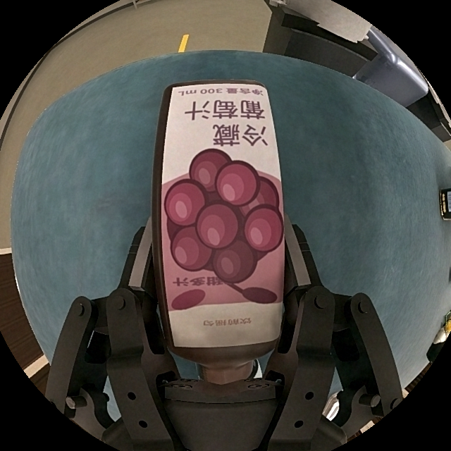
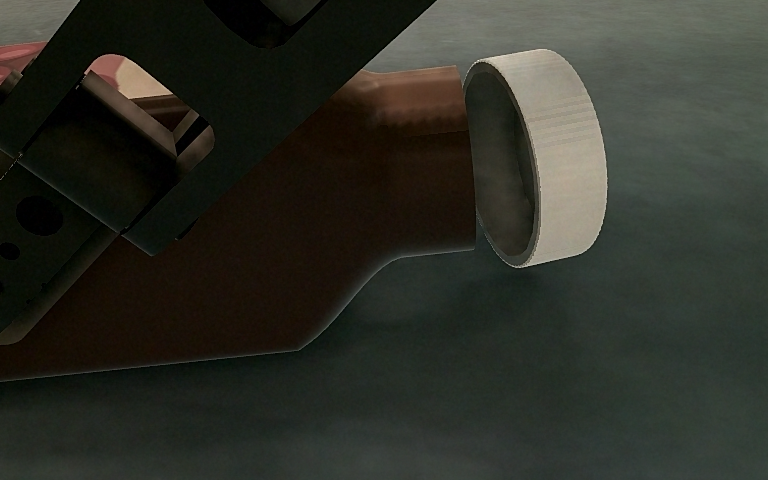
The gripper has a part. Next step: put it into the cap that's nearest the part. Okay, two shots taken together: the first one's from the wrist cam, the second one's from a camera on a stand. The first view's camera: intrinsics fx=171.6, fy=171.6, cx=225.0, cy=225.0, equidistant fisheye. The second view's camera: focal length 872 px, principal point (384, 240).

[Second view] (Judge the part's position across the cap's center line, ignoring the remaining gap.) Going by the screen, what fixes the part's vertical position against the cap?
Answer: Bring it lower

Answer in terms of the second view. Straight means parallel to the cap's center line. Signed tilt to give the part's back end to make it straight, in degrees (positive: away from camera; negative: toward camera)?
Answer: -13°

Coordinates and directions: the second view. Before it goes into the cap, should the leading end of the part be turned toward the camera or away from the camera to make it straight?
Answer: away

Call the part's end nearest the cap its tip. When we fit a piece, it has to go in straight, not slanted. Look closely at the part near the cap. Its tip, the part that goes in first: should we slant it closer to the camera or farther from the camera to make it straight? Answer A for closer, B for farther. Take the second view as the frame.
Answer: B

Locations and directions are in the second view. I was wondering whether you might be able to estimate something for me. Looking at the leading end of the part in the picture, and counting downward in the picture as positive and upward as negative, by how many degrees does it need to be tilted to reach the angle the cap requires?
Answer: -5°

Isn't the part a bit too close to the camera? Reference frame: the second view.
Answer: Yes

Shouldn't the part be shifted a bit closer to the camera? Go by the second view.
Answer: No
